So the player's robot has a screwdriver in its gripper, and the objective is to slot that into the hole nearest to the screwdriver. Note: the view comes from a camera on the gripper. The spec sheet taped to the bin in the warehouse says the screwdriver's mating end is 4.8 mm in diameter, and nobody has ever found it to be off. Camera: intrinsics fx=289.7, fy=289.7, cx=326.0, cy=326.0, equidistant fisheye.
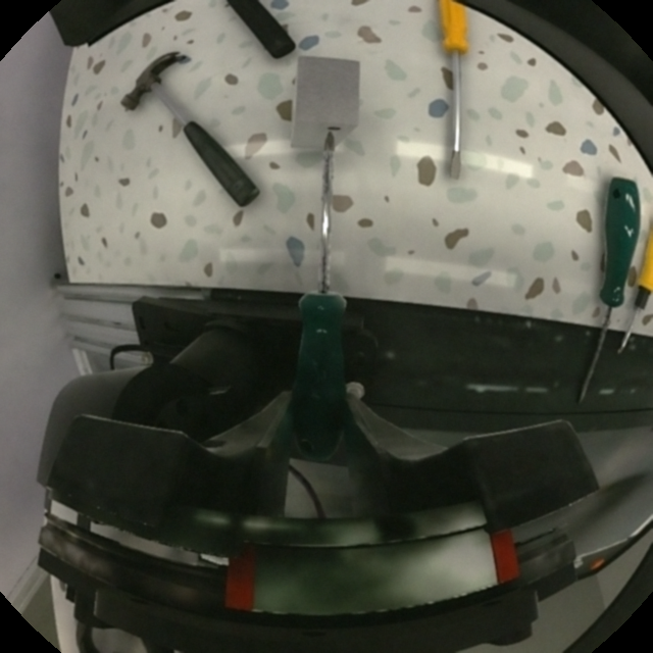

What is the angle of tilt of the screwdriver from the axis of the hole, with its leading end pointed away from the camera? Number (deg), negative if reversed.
8.9
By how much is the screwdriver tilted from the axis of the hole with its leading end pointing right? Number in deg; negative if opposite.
0.5
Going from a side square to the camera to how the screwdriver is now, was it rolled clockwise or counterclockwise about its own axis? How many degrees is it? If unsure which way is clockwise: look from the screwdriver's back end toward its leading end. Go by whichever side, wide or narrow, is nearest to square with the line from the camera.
Can't tell exactly from this view: somewhere between 43.0 degrees clockwise and 2.0 degrees counterclockwise. I'd look again from closer, or from another side.
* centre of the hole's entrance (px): [333, 128]
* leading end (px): [330, 131]
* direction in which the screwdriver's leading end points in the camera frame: [0.04, -0.96, -0.26]
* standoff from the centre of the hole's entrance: 3.3 mm
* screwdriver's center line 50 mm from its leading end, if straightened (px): [326, 238]
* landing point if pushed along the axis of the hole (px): [330, 124]
